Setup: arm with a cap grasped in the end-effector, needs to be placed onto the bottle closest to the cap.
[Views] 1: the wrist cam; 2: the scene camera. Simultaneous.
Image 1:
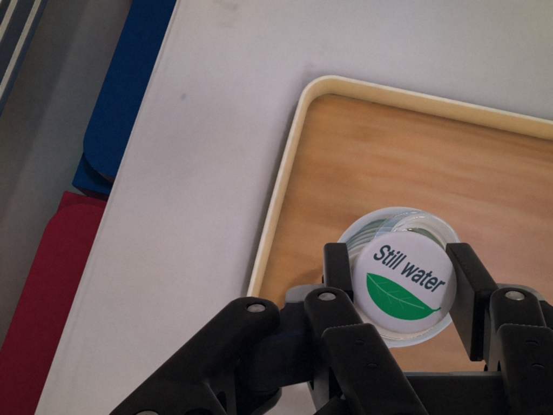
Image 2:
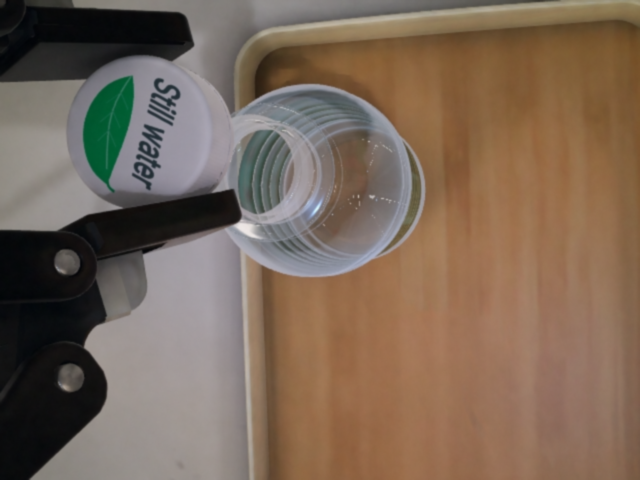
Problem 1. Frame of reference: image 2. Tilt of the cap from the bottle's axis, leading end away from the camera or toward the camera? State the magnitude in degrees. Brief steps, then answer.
Leading end at (163, 139)
10 mm back along its center line: (146, 134)
If it were straight, that would be at (144, 135)
The difference has a component of 2.0 px toward the camera
At about 4.44 px/mm, that's 2.0 / 4.44 = 0.5 mm
Its tail end leans asin(0.5 / 10) = 3° that way, so its leading end points away from the camera
Answer: Away, 3°
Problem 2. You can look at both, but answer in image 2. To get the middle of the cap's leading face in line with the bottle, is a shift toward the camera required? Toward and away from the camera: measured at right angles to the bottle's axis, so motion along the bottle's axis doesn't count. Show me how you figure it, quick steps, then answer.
Image 2: leading end at (163, 139), bottle at (247, 168)
Image 1: leading end at (397, 288), bottle at (423, 249)
Let g be the gap along the axis, d the offset away from image 2's camera, and s the offset downward in image 2
s ≈ -2.2 mm
In image 2 it looks 19.7 mm out along the axis: 0.29 g + 0.96 d + 0.02 s = 19.7
In image 1 it looks -15.0 mm out along the axis: 0.24 g - 0.93 d + 0.28 s = -15.0
Solving: g = 9.1 mm, d = 17.8 mm
Answer: Yes
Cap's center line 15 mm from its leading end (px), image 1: (404, 280)
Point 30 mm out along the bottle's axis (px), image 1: (440, 232)
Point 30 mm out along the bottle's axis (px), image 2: (203, 159)
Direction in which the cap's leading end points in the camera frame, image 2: [0.15, -0.03, 0.99]
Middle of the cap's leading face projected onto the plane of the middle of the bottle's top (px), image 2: (178, 143)
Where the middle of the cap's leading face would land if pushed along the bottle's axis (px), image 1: (394, 291)
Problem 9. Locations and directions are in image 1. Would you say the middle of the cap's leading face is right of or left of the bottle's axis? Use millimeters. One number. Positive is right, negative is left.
-10.7
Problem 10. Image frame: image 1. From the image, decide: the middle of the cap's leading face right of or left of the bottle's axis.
Left
